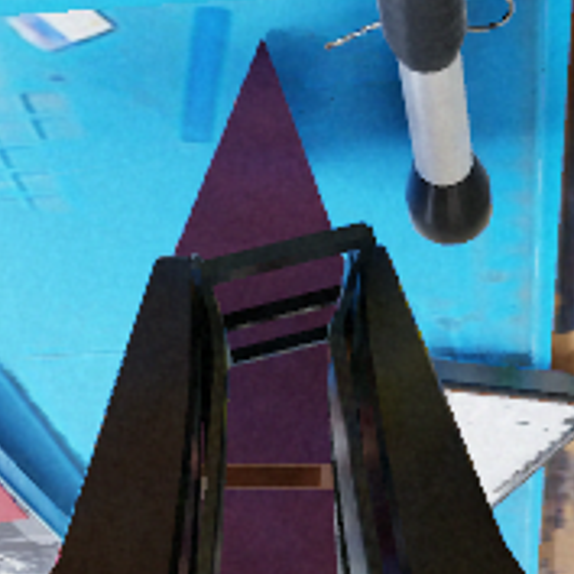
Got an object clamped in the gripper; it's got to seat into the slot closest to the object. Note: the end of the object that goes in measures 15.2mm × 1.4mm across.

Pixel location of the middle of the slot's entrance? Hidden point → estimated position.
(253, 476)

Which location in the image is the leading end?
(284, 346)

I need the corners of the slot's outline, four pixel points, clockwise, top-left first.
(185, 465), (320, 465), (321, 487), (184, 486)

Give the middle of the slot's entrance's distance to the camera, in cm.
18.2 cm

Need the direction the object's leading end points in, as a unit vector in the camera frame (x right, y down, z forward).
[-0.02, 0.51, 0.86]

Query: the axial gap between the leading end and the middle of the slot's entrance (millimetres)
32.0

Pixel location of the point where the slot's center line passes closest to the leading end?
(250, 370)

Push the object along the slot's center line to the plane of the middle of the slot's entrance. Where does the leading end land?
(282, 454)

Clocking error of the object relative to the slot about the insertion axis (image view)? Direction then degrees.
CCW 15 deg

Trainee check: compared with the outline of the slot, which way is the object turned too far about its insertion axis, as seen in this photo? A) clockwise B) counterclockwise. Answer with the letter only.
B

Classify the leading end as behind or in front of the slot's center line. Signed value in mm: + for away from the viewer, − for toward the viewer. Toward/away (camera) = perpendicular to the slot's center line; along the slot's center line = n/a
+2.5

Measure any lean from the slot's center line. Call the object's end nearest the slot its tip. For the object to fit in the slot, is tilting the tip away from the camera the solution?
No

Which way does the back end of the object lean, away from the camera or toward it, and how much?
Toward the camera, 9 degrees.

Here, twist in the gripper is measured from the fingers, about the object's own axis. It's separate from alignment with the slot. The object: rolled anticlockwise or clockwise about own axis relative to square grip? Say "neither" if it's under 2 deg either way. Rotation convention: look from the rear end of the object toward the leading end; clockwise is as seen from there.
Anticlockwise

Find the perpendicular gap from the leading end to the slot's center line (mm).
4.3

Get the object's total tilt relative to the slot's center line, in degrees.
9
